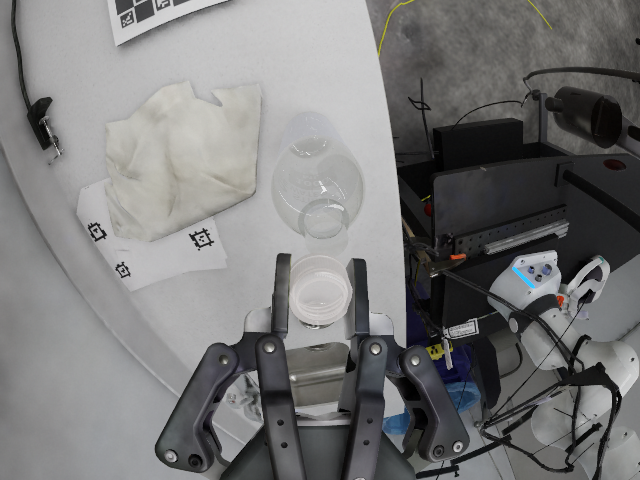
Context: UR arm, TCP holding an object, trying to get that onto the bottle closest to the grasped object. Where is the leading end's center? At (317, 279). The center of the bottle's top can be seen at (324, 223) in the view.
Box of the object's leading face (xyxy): [287, 252, 347, 304]
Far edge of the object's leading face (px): (321, 304)
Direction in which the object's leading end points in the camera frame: [-0.09, -0.37, 0.92]
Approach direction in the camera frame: [-0.07, -0.54, 0.84]
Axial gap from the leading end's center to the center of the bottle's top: 34 mm
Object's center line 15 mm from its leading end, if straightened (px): (319, 300)
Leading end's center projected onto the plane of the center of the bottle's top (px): (314, 243)
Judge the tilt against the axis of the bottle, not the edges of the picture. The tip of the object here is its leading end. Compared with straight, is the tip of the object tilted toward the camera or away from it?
The tip is tilted 10.2° away from the camera.
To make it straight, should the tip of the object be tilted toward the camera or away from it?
The tip should be tilted 10.2° toward the camera.
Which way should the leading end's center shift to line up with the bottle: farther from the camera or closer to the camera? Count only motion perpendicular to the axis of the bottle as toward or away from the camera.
Closer
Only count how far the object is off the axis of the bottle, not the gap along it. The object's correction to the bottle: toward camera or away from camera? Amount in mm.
Toward camera, 13 mm.
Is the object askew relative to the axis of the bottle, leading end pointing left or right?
Left
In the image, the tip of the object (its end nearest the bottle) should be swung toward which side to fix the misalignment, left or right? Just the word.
right
